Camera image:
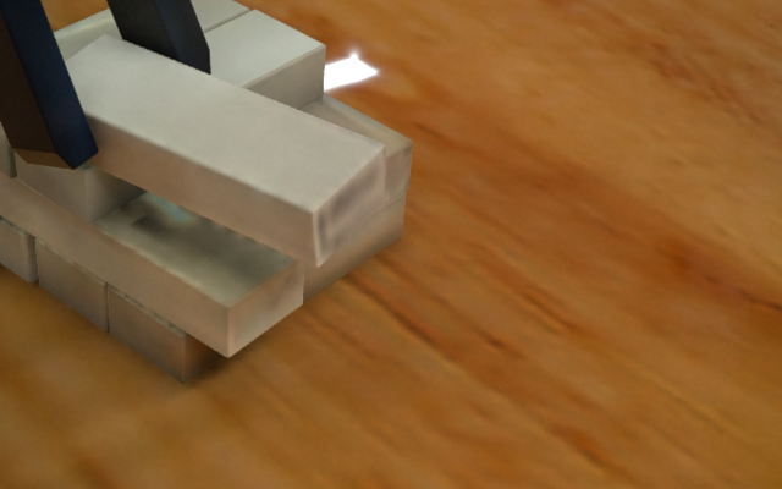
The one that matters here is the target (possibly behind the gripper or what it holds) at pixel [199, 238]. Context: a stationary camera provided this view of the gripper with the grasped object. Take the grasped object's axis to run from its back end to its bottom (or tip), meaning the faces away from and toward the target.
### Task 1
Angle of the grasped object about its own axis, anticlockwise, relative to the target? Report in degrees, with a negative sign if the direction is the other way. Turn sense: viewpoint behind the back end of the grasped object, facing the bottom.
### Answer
+3
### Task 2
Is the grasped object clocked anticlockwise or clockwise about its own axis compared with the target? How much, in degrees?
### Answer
3 degrees anticlockwise
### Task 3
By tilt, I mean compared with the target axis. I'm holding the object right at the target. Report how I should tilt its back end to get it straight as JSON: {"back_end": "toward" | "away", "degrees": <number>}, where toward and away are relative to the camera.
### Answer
{"back_end": "away", "degrees": 3}
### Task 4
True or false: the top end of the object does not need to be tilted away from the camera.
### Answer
False
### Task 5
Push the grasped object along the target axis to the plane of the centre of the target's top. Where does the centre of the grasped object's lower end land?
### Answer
(209, 236)
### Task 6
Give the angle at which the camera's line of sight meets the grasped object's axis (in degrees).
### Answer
52
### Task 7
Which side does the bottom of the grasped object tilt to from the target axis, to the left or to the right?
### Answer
right
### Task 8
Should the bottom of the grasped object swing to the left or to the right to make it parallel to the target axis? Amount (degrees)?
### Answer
7 degrees left
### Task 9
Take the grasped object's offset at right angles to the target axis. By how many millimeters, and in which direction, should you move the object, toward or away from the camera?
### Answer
1 mm toward the camera
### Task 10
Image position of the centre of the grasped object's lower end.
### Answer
(209, 171)
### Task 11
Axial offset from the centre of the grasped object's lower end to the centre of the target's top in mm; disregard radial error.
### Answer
17 mm
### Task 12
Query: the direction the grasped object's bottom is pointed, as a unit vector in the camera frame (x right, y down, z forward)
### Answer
[0.05, 0.74, 0.67]
